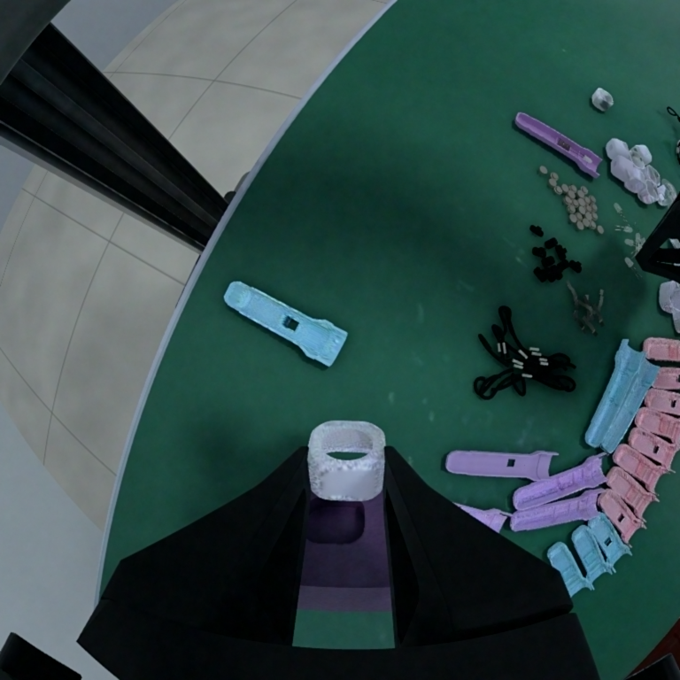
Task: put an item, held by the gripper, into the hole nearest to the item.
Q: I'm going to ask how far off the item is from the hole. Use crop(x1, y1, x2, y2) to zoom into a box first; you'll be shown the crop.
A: crop(250, 400, 460, 610)
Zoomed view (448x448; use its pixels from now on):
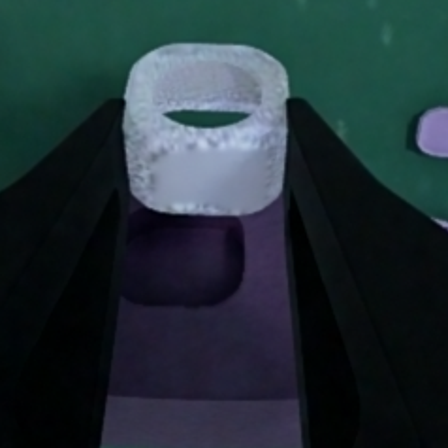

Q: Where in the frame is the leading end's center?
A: [206, 156]

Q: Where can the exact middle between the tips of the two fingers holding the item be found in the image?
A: [206, 127]

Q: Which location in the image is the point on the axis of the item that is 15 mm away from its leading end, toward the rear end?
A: [207, 92]

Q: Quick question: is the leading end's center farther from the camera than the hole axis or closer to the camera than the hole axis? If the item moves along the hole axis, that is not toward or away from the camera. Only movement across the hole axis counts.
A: Closer

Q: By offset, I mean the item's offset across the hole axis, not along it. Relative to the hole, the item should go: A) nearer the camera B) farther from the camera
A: B

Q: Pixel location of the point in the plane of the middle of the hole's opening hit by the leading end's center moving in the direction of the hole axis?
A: [219, 286]

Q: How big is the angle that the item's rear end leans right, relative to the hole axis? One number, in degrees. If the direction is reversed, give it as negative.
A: +4

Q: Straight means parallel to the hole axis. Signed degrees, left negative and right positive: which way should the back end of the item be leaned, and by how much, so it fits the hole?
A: -4°

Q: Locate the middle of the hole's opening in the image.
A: [178, 253]

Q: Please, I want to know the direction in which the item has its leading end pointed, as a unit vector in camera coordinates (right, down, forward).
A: [0.01, 0.92, 0.39]
